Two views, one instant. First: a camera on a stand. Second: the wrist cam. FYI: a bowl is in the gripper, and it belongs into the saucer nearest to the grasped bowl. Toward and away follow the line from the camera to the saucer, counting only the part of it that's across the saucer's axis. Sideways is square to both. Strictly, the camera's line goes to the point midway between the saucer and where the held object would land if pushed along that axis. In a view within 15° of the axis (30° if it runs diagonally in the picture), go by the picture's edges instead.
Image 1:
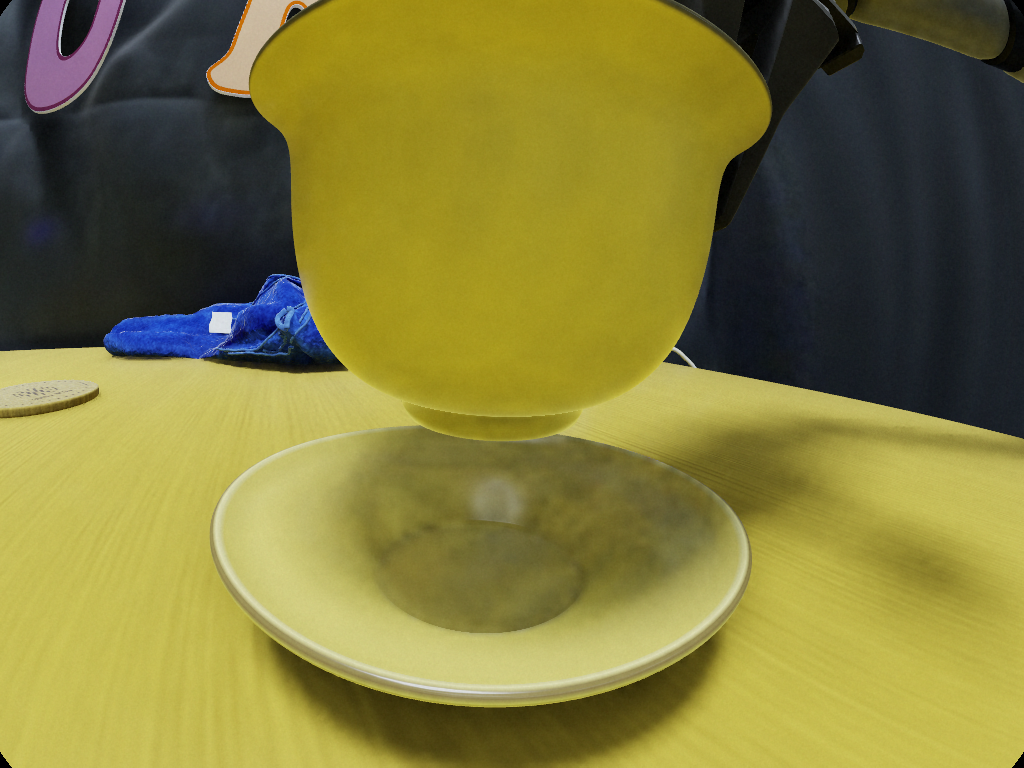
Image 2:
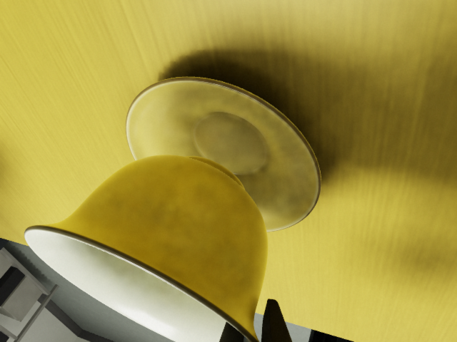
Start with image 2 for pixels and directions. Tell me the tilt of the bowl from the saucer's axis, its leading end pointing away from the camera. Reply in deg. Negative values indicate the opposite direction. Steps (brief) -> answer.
If it were straight, the bowl would be seen about 54° from end-on
It's seen about 61° from end-on
Its tail end leans 61 - 54 = 7° farther from the camera, so its leading end points closer to the camera
Answer: -7
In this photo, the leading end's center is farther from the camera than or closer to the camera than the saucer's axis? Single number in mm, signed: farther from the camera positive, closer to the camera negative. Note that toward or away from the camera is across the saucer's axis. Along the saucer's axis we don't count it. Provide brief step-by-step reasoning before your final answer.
Image 2: leading end at (210, 182), saucer at (216, 168)
Image 1: leading end at (491, 408), saucer at (483, 490)
Let g be the gap along the axis, d the offset away from image 2's camera, and s the offset to the right in image 2
s ≈ 0.2 mm
In image 2 it looks 6.3 mm out along the axis: 0.79 g + 0.62 d = 6.3
In image 1 it looks 15.7 mm out along the axis: 0.92 g - 0.39 d - 0.02 s = 15.7
Solving: g = 13.9 mm, d = -7.5 mm
Answer: -7.5
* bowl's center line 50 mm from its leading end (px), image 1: (509, 143)
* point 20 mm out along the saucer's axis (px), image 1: (490, 383)
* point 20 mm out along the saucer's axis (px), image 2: (199, 200)
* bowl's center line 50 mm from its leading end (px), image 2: (151, 289)
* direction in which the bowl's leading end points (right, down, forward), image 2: [0.39, -0.75, 0.53]
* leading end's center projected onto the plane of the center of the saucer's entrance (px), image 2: (222, 160)
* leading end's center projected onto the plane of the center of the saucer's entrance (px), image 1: (487, 476)
